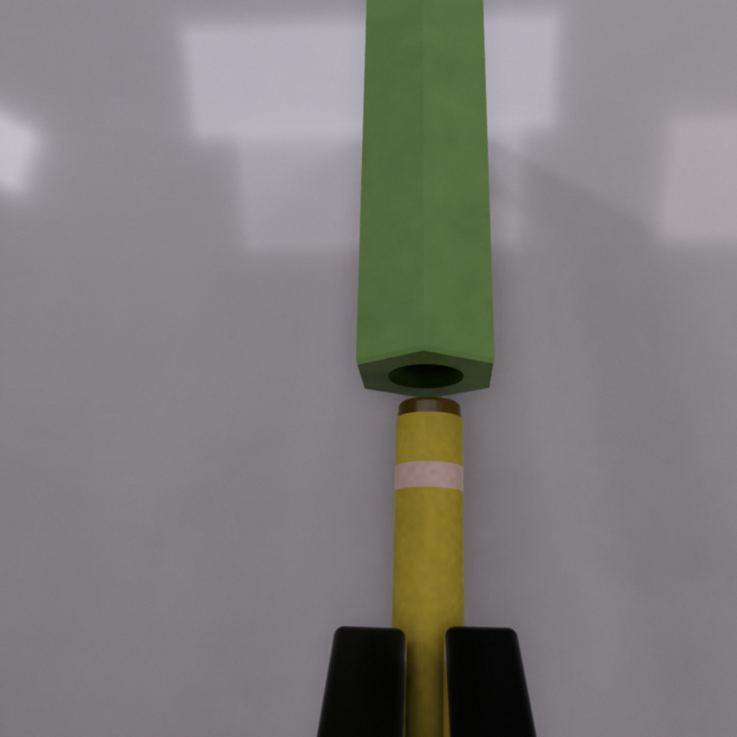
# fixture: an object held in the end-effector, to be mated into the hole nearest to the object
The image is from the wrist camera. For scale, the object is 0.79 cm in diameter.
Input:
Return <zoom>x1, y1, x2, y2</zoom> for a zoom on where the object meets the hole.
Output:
<zoom>190, 277, 650, 737</zoom>
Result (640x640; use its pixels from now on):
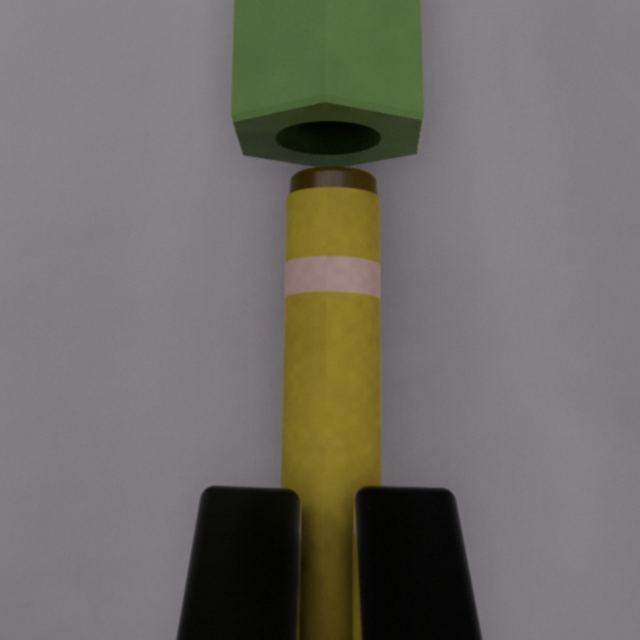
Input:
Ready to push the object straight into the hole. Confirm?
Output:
Not yet. Shift the object 2 mm closer to the camera. Then push it straight in.
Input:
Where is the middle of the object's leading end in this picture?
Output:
[333, 176]
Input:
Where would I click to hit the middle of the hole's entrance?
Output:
[328, 138]
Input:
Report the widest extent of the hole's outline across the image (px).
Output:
106 px
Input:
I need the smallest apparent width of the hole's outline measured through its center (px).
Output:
34 px
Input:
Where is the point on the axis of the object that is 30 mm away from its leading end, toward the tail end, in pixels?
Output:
[330, 552]
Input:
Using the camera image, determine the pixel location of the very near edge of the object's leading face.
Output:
[333, 164]
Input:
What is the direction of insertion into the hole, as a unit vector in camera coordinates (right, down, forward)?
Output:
[0.02, -0.94, 0.33]
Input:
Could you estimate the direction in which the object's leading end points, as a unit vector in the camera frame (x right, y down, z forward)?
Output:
[0.03, -0.95, 0.31]
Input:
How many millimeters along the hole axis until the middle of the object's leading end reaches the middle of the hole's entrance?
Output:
3 mm
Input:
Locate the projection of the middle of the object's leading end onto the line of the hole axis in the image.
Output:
[328, 168]
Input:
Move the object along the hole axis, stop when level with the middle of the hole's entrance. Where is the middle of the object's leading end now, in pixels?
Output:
[333, 146]
